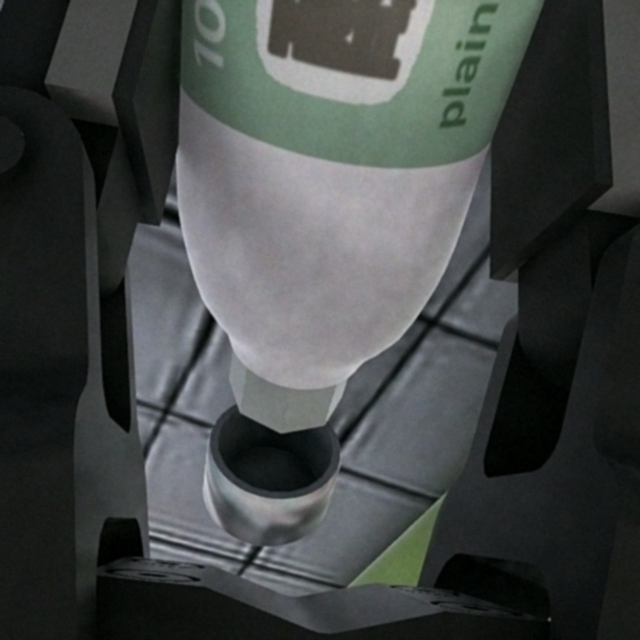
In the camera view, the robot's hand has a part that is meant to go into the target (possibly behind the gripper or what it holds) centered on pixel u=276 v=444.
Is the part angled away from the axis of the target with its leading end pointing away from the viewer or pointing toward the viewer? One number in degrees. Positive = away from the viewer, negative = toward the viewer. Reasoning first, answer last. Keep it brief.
If it were straight, the part would be seen about 46° from end-on
It's seen about 42° from end-on
Its back end leans 46 - 42 = 4° toward the viewer, so its leading end points away from the viewer
Answer: 4
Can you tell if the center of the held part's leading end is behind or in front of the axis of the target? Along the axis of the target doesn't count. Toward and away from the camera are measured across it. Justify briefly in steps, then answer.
Leading end at [285, 388], target at [276, 444]
Gap along the axis ≈ 12.7 mm
Pushed straight in, it lands at [277, 436]
Its miss has a component of 8.0 px away from the viewer
Scale that way ≈ 4.08 px/mm
Offset = 8.0 / 4.08 = 2.0 mm
Answer: Behind
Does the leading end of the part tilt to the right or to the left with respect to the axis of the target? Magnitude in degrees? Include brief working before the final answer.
Leading end at [285, 388]
50 mm back along its center line: [338, 120]
If it were straight, that would be at [335, 109]
The difference has a component of 4.9 px to the right
At about 7.94 px/mm, that's 4.9 / 7.94 = 0.6 mm
Its back end leans asin(0.6 / 50) = 1° that way, so its leading end points to the left
Answer: Left, 1°
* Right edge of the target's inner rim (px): [333, 454]
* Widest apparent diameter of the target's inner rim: 115 px
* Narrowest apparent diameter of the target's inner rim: 89 px
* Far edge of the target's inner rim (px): [283, 403]
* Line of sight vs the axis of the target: 41°
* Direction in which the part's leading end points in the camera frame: [-0.17, 0.74, 0.65]
